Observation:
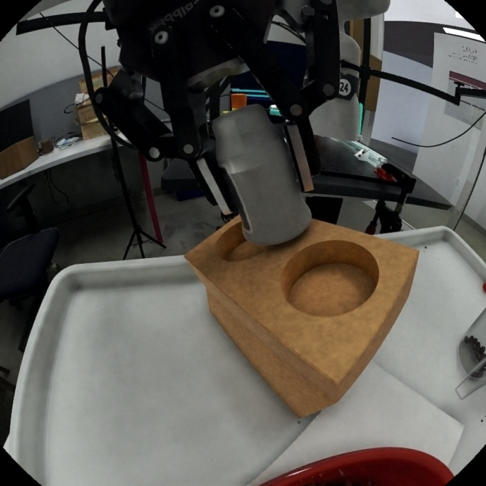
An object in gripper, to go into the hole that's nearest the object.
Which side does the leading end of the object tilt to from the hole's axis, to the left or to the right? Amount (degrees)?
left, 1°
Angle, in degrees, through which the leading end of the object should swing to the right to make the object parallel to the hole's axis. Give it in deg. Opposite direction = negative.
1
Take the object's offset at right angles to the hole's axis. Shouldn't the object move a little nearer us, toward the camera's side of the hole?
No
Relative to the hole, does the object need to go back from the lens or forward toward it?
Back from the lens, 6.0 mm.
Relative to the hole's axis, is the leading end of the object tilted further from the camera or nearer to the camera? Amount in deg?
0°
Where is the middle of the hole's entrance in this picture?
(246, 236)
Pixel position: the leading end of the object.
(277, 223)
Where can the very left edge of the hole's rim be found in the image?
(214, 249)
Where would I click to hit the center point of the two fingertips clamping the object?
(268, 199)
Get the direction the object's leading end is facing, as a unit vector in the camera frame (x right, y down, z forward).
[0.35, 0.77, 0.53]
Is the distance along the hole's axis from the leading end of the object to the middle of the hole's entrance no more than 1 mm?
no
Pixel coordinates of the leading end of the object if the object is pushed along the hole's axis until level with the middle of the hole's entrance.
(279, 228)
